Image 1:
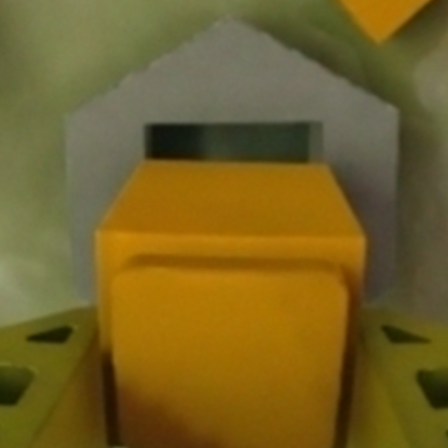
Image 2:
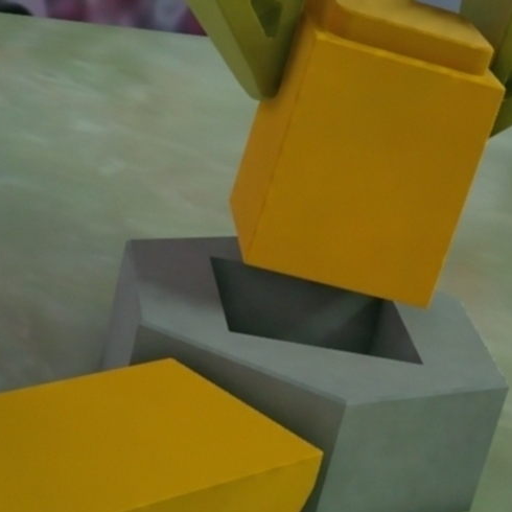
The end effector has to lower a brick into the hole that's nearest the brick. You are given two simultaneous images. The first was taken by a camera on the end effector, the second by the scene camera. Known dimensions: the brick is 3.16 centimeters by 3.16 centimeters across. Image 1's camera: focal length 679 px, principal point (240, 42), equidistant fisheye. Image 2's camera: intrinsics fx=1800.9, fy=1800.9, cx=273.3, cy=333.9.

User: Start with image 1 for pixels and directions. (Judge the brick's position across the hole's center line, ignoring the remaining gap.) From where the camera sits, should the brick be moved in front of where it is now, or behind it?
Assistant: in front

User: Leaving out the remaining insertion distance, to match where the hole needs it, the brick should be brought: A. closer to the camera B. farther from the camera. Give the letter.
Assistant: A

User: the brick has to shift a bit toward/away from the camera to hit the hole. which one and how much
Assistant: toward, 4.8 mm

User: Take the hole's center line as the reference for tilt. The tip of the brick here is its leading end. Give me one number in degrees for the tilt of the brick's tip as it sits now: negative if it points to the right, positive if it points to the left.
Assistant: -3°

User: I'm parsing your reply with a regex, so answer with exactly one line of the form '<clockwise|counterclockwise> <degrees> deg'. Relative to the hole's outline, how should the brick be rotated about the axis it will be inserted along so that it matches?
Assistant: counterclockwise 2 deg

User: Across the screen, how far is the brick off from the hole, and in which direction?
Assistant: 1.4 mm to the left

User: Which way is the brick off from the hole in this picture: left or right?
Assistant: left
